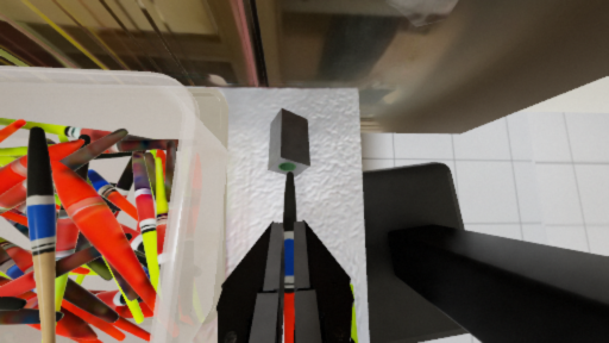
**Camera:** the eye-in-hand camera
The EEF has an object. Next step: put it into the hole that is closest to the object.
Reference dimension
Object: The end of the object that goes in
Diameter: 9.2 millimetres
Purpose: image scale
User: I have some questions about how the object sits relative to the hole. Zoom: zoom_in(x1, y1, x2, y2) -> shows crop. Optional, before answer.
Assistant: zoom_in(220, 120, 340, 240)
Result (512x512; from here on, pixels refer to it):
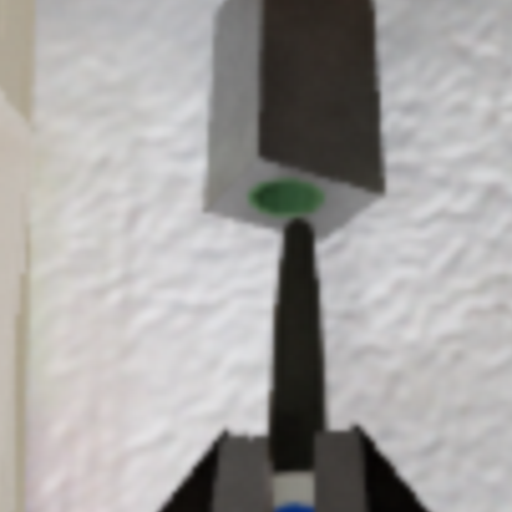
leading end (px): [297, 223]
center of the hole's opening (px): [286, 198]
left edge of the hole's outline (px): [254, 198]
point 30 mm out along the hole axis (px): [285, 366]
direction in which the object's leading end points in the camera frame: [-0.04, -0.88, 0.47]
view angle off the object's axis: 62°
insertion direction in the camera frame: [-0.04, -0.88, 0.48]
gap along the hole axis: 0.0043 m
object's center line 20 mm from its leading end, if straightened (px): [298, 334]
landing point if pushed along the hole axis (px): [297, 201]
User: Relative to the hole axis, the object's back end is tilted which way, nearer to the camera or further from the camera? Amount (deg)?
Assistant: 0°
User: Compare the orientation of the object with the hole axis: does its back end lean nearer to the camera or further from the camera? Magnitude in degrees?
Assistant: 0°
